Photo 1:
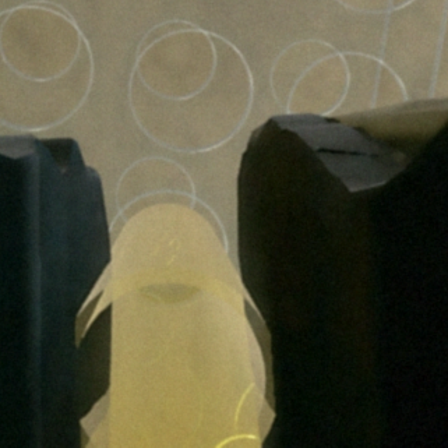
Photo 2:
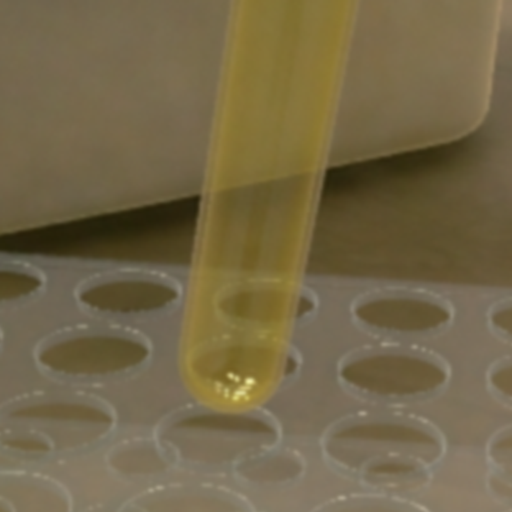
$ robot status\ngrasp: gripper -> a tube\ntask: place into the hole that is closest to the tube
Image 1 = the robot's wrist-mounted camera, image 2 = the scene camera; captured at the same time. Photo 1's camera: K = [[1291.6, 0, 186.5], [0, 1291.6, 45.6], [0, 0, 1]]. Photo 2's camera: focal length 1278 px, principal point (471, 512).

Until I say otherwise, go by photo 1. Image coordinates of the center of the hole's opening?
(166, 251)
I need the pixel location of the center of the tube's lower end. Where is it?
(167, 252)
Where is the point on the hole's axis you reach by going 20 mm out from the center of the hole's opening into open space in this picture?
(177, 307)
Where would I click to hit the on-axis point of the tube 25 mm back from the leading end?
(167, 277)
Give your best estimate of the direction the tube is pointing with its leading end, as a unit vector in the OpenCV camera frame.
[-0.02, 0.07, 1.00]
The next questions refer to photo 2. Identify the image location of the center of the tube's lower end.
(223, 407)
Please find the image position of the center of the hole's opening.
(218, 431)
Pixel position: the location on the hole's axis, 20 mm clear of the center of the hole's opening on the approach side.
(210, 263)
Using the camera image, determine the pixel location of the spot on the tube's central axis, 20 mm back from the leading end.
(253, 236)
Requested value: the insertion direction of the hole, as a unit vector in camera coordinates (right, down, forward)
[-0.07, 0.84, 0.54]
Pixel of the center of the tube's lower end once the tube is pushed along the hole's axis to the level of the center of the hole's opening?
(224, 430)
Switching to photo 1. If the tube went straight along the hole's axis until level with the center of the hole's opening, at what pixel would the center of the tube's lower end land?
(166, 245)
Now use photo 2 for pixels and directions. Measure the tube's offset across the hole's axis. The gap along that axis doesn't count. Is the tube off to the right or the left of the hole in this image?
The right
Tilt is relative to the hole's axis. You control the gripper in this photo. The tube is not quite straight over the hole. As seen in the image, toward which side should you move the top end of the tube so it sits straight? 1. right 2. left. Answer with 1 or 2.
2
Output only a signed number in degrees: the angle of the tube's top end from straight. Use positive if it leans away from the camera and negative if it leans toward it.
2.7
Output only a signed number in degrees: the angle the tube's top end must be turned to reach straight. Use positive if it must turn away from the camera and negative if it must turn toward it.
-2.7
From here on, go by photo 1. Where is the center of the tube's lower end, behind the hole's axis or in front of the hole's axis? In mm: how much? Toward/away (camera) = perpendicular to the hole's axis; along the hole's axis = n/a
0.7 mm in front
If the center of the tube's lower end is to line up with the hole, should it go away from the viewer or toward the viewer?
Away
